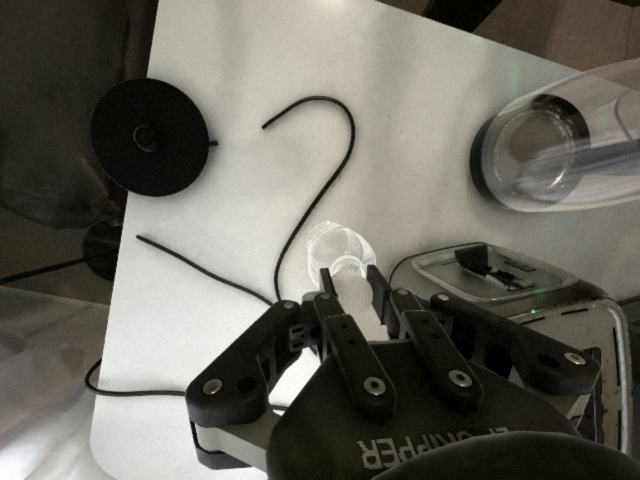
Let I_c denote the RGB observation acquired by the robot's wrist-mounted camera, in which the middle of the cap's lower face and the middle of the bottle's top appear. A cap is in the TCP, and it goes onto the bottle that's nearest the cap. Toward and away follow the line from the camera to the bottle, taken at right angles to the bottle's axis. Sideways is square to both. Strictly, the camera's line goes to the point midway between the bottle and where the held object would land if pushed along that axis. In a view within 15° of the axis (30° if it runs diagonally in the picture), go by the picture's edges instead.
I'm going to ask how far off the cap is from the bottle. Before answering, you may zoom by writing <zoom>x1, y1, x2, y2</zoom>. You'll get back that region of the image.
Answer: <zoom>300, 220, 400, 320</zoom>
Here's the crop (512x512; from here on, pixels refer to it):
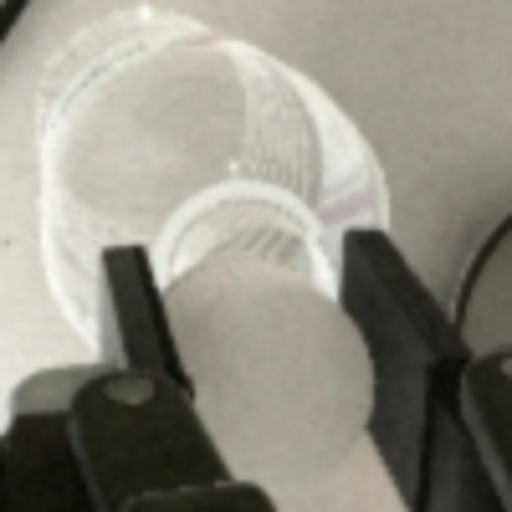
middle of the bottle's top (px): x=261, y=302
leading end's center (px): x=239, y=353
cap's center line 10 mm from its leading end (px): x=255, y=374
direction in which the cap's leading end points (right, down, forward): [-0.10, -0.07, 0.99]
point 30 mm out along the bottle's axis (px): x=307, y=374
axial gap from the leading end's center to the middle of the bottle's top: 11.9 mm
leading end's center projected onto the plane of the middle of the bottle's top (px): x=225, y=326
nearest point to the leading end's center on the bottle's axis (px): x=277, y=327

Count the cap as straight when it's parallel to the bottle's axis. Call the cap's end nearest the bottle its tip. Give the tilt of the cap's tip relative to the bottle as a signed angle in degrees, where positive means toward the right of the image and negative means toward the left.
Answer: -4°

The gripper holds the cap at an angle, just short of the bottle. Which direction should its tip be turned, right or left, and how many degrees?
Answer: Right, 4 degrees
